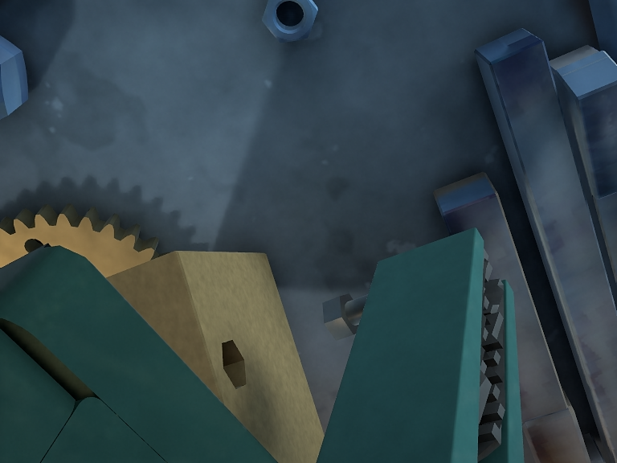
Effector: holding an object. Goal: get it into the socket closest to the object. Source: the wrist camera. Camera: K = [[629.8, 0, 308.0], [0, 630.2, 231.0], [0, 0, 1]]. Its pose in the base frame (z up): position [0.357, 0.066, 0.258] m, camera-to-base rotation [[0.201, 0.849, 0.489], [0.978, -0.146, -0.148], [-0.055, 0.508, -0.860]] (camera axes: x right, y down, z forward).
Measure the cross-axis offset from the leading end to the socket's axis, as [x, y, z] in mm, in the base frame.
[0.1, 0.0, 4.4]
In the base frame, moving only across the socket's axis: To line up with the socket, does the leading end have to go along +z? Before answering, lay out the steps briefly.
Move toward the bottom of the picture ≈ 2.6 mm, along [0.78, 0.19, 0.59]
Move to the far side ≈ -3.5 mm, along [0.58, 0.14, -0.81]
z: 2.6 × 0.59 + -3.5 × -0.81 = 4.4 mm
Answer: Yes
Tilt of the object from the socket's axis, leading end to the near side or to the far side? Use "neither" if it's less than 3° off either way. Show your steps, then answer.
If it were straight, the object would be seen about 75° from end-on
It's seen about 63° from end-on
Its tail end leans 75 - 63 = 12° to the near side, so its leading end points to the far side
Answer: Far side
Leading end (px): (334, 319)
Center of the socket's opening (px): (234, 363)
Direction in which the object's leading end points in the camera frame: [-0.82, 0.37, 0.44]
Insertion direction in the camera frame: [-0.91, 0.34, 0.26]
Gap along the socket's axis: 27.4 mm
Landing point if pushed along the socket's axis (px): (236, 352)
